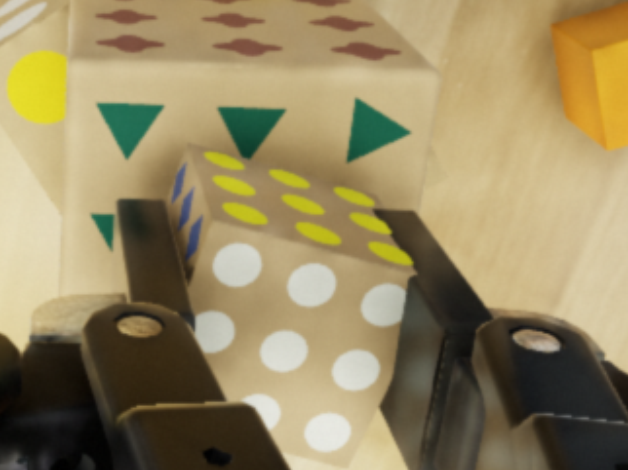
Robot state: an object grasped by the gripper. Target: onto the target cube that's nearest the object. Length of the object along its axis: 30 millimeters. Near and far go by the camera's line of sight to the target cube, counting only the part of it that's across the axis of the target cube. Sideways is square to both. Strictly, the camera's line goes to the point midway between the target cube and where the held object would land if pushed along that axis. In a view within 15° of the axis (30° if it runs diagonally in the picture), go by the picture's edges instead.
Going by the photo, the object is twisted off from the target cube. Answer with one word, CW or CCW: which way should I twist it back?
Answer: CCW

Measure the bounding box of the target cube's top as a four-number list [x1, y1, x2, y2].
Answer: [56, 59, 446, 396]

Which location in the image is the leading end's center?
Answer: [247, 255]

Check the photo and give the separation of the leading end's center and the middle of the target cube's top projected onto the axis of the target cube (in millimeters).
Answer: 1.9 mm

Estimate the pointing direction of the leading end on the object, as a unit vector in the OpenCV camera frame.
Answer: [0.04, -0.38, 0.92]

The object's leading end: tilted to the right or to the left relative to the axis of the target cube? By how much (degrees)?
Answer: left, 1°

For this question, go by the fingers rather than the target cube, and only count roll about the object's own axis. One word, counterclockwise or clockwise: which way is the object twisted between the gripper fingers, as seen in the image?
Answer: clockwise

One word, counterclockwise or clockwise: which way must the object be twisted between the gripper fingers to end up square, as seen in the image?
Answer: counterclockwise

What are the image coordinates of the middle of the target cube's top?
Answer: [238, 236]

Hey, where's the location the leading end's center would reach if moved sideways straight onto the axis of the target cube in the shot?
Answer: [240, 241]

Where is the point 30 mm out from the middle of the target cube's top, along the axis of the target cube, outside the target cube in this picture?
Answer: [268, 331]

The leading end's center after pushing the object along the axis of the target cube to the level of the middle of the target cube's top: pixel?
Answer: [245, 249]

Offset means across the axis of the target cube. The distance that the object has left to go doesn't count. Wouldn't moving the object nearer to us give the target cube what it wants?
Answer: Yes

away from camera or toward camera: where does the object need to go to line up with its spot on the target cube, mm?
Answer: toward camera, 2.5 mm

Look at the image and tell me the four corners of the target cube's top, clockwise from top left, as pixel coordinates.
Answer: [69, 59], [446, 72], [390, 396], [56, 381]

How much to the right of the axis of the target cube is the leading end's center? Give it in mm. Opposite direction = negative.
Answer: 0.5
